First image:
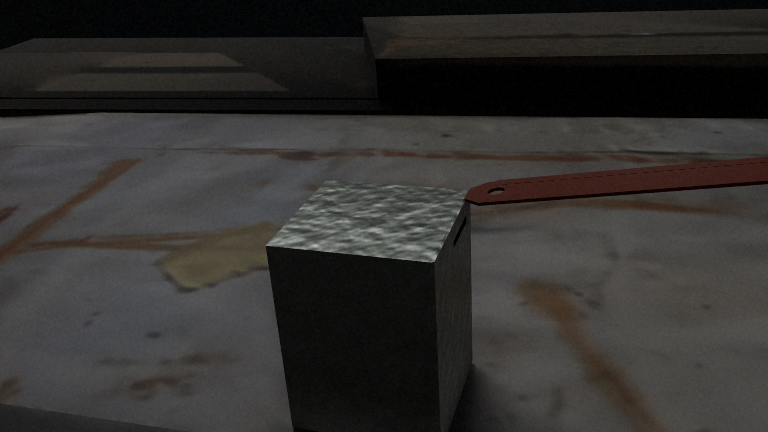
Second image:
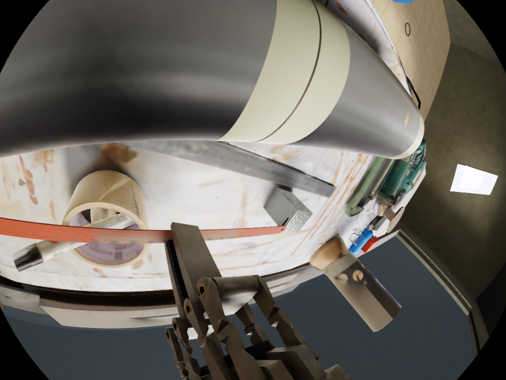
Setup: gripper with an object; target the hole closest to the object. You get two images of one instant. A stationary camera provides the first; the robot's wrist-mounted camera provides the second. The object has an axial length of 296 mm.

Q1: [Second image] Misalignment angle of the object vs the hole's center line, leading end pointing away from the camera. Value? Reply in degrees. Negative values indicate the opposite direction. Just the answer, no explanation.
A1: +9
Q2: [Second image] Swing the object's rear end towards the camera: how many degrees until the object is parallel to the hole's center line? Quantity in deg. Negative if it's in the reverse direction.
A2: -9
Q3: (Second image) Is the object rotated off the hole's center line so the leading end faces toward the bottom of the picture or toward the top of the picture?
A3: up
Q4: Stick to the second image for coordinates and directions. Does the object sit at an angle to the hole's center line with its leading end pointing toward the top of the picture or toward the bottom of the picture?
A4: up
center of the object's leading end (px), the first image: (467, 194)
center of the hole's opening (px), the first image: (460, 231)
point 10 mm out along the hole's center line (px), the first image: (502, 235)
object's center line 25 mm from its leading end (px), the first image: (574, 186)
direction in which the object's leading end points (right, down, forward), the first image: [-0.92, 0.07, 0.39]
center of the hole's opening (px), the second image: (285, 222)
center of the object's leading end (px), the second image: (284, 229)
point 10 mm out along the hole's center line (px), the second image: (280, 221)
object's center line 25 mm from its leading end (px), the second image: (274, 230)
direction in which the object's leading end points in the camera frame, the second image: [0.63, 0.12, 0.77]
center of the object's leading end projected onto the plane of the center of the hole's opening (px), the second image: (285, 229)
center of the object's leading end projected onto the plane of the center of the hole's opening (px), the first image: (465, 194)
